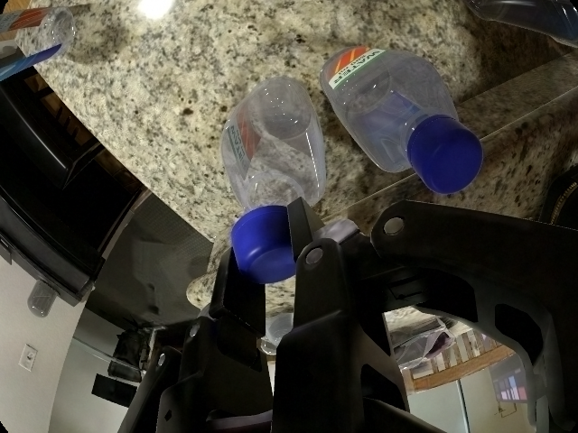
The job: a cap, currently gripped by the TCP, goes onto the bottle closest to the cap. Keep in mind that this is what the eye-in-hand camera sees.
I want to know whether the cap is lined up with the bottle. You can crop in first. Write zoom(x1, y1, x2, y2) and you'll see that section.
zoom(210, 190, 320, 300)
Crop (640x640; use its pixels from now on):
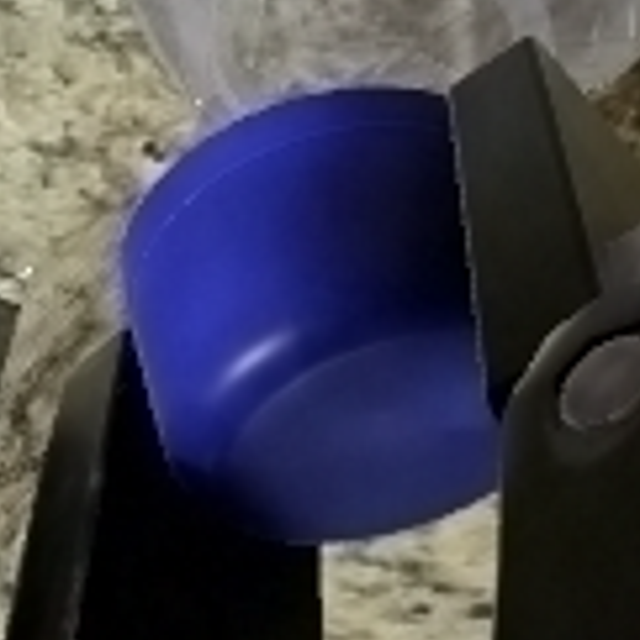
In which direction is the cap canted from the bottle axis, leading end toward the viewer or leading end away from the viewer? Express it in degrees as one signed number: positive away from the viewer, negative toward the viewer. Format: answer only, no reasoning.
-3
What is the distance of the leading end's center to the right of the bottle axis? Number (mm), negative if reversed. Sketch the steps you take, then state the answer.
Leading end at x=326, y=239, bottle at x=352, y=173
Gap along the axis ≈ 6.9 mm
Pushed straight on, it lands at x=332, y=175
Its miss has a component of 19.2 px to the left
Scale that way ≈ 13.1 px/mm
Offset = 19.2 / 13.1 = 1.5 mm
Final answer: -1.5
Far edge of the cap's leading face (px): x=314, y=366
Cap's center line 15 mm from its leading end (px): x=386, y=402
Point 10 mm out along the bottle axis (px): x=344, y=268
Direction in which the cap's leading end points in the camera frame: [-0.32, -0.69, 0.65]
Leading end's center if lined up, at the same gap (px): x=346, y=237
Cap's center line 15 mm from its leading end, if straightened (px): x=311, y=400
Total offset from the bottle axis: 1.5 mm
